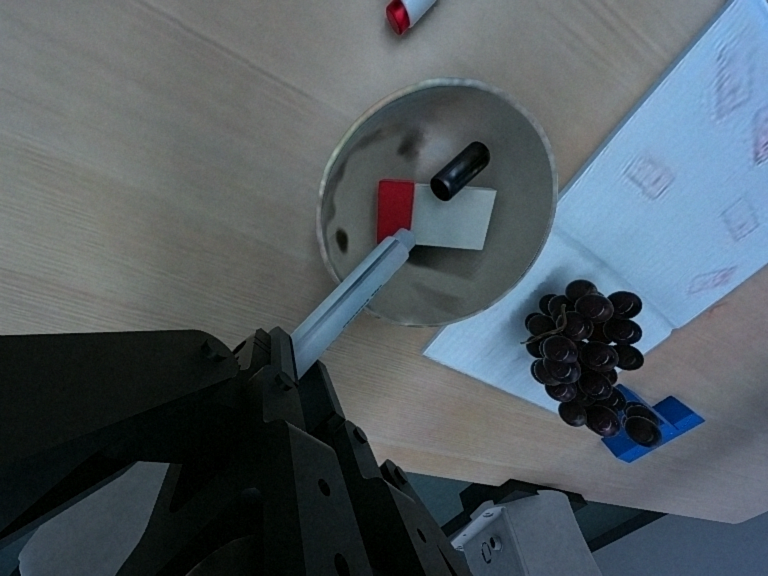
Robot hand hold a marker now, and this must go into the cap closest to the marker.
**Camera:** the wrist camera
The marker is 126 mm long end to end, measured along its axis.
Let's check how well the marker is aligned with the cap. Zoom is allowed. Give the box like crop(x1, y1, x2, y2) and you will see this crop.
crop(320, 160, 460, 300)
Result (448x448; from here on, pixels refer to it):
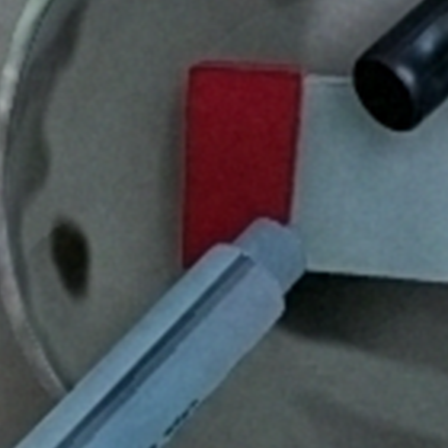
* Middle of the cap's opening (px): (383, 96)
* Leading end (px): (298, 226)
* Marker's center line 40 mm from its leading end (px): (134, 401)
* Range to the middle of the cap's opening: 14.1 cm
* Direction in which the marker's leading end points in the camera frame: [0.63, -0.71, 0.32]
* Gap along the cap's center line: 25.0 mm
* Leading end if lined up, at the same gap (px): (274, 195)
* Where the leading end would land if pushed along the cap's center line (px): (404, 128)
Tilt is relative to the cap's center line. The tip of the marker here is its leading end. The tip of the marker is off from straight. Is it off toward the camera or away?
away
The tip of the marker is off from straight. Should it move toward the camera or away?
toward
